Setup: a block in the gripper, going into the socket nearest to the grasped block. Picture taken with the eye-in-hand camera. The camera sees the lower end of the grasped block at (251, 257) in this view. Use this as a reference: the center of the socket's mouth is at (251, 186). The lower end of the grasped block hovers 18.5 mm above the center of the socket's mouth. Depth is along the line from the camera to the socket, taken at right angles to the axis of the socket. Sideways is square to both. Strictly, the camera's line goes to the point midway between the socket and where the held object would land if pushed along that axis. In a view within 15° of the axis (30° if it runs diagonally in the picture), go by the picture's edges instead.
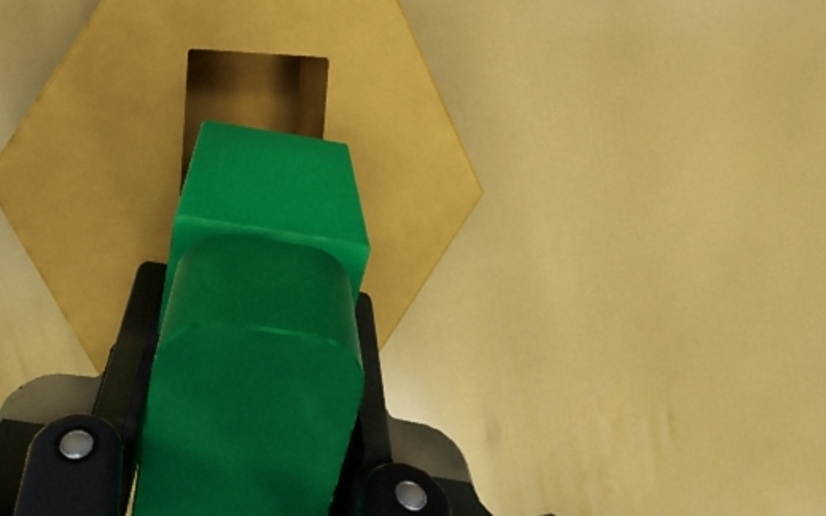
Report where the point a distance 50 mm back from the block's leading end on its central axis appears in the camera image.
(237, 448)
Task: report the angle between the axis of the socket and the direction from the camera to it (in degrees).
15°
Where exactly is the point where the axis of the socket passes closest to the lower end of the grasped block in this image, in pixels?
(261, 205)
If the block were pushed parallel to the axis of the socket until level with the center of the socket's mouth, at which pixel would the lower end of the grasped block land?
(242, 232)
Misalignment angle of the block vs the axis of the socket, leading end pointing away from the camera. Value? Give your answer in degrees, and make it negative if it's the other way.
-10
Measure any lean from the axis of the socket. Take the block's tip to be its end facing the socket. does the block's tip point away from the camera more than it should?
no
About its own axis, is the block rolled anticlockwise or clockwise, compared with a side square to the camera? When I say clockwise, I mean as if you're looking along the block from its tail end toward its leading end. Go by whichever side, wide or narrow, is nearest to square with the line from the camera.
clockwise
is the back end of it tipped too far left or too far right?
left
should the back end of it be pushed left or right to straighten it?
right
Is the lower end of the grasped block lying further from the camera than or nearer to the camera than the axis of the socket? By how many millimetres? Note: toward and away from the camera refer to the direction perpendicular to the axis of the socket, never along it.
further, 10 mm
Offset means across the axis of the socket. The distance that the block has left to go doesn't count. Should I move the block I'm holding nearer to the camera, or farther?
I should move it nearer.
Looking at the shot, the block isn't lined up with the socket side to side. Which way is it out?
Left
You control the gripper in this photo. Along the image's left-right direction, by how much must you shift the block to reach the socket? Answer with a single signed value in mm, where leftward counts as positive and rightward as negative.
-7 mm
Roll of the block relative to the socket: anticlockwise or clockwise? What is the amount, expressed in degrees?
clockwise, 5°
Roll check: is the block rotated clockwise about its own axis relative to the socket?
yes
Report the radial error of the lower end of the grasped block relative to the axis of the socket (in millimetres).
12 mm
